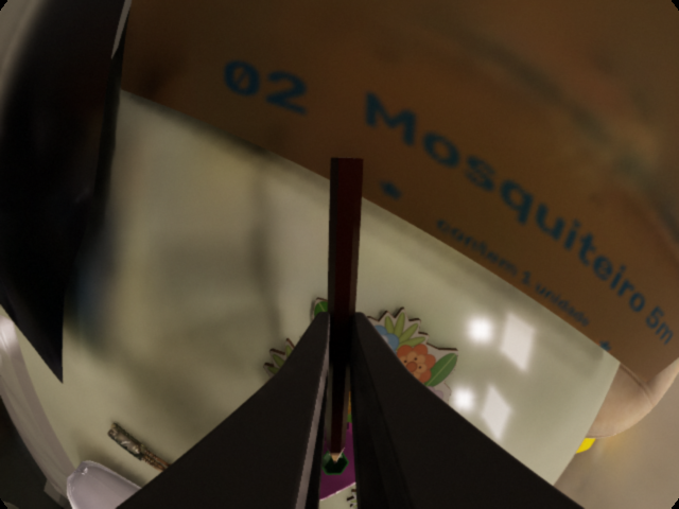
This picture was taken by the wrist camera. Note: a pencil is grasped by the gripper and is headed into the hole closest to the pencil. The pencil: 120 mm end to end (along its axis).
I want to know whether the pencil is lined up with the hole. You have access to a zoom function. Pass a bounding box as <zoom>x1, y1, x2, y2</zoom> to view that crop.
<zoom>280, 399, 390, 509</zoom>
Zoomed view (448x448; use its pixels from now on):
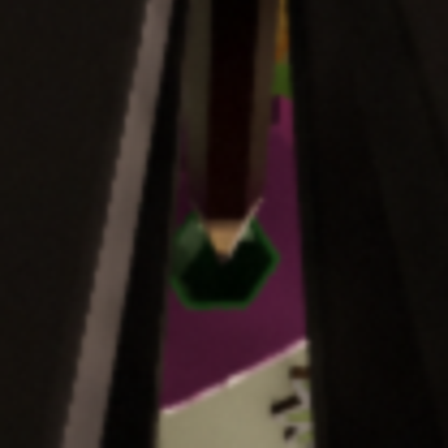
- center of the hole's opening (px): [218, 260]
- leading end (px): [222, 262]
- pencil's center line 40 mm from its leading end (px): [232, 37]
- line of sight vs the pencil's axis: 30°
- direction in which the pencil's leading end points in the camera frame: [-0.03, 0.95, 0.32]
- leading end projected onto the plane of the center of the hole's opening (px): [222, 263]
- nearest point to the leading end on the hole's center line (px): [218, 259]
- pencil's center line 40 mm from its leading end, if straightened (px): [192, 213]
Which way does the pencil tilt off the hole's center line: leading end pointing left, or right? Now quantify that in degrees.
left, 4°
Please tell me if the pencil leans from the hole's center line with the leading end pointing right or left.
left
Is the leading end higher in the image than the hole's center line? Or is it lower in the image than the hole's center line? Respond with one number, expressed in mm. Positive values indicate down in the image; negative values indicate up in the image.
0.4
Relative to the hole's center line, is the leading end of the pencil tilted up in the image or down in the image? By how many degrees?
down, 24°
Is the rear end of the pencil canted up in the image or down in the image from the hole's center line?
up
